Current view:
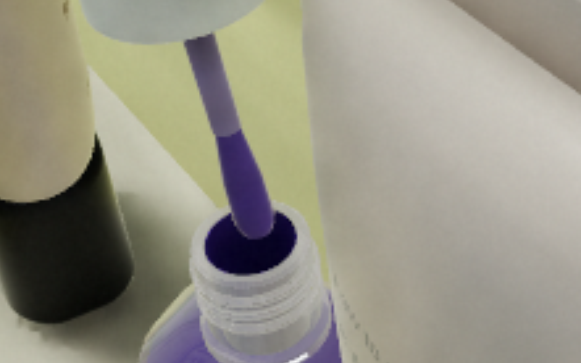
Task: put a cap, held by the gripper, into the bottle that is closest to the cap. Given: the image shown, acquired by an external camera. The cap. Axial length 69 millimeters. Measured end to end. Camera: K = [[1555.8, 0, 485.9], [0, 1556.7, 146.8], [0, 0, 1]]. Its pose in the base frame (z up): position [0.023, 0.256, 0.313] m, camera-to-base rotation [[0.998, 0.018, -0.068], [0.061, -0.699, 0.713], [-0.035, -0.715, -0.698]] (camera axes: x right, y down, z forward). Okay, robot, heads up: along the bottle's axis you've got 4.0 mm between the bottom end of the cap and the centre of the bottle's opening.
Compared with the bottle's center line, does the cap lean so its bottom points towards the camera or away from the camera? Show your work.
Bottom at (258, 229)
20 mm back along its center line: (206, 61)
If it were straight, that would be at (227, 75)
The difference has a component of 19.5 px away from the camera
At about 7.32 px/mm, that's 19.5 / 7.32 = 2.7 mm
Its tail end leans asin(2.7 / 20) = 8° that way, so its bottom points towards the camera
Answer: towards
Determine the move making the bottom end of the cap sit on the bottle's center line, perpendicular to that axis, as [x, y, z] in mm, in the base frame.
[-1.7, 2.2, 0.0]
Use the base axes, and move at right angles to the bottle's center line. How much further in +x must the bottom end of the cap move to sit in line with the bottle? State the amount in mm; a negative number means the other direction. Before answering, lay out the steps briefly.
Move right ≈ -1.0 mm, along [0.95, 0.31, 0.00]
Move away from the camera ≈ 2.7 mm, along [-0.31, 0.95, 0.00]
x: -1.0 × 0.95 + 2.7 × -0.31 = -1.8 mm
Answer: -1.8
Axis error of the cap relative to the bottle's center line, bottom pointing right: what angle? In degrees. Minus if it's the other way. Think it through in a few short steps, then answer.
Bottom at (258, 229)
20 mm back along its center line: (206, 61)
If it were straight, that would be at (227, 75)
The difference has a component of 17.7 px left
At about 11.44 px/mm, that's 17.7 / 11.44 = 1.5 mm
Its tail end leans asin(1.5 / 20) = 4° that way, so its bottom points right
Answer: 4
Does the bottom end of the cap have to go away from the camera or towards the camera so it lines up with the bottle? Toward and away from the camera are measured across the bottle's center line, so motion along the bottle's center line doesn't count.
away
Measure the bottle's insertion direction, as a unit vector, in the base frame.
[0.00, 0.00, -1.00]
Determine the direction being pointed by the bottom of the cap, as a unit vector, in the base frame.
[0.11, -0.10, -0.99]
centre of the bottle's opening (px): (250, 240)
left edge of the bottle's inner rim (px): (205, 249)
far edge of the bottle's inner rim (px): (243, 208)
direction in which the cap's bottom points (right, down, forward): [0.14, 0.78, 0.61]
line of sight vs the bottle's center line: 43 deg
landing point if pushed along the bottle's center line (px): (263, 257)
